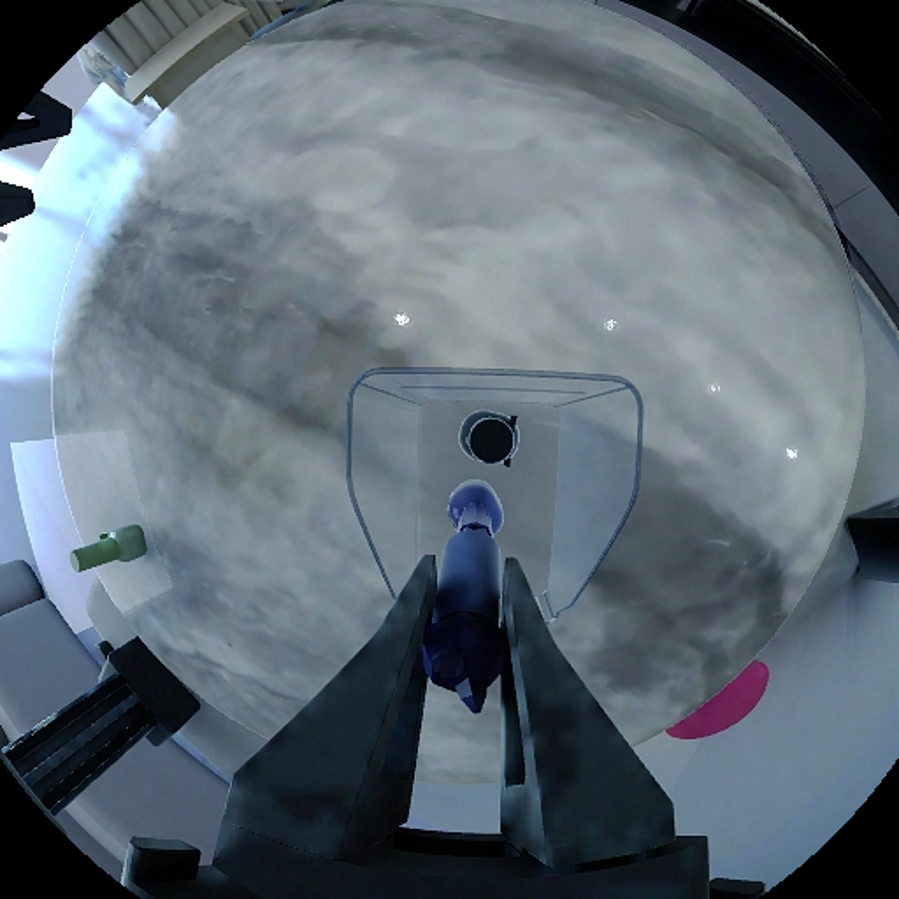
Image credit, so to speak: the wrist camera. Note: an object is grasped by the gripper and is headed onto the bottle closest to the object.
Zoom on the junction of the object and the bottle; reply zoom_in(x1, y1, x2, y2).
zoom_in(370, 450, 600, 680)
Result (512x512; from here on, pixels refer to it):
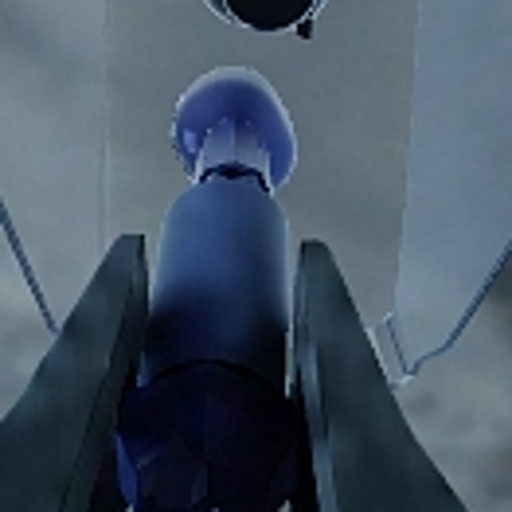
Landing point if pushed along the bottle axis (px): (230, 185)
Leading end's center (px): (225, 233)
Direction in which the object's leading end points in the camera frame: [0.10, -0.30, 0.95]
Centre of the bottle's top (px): (231, 199)

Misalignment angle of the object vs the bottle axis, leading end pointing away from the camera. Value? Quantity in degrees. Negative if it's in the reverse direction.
-14.0

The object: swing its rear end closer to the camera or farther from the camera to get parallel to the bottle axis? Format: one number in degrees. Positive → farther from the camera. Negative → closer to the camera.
-14.0
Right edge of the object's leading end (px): (289, 237)

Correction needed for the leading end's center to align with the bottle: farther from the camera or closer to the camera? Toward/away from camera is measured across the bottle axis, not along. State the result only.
Farther

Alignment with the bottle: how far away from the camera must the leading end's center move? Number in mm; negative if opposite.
3
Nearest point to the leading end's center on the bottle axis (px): (227, 250)
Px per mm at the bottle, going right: 5.2
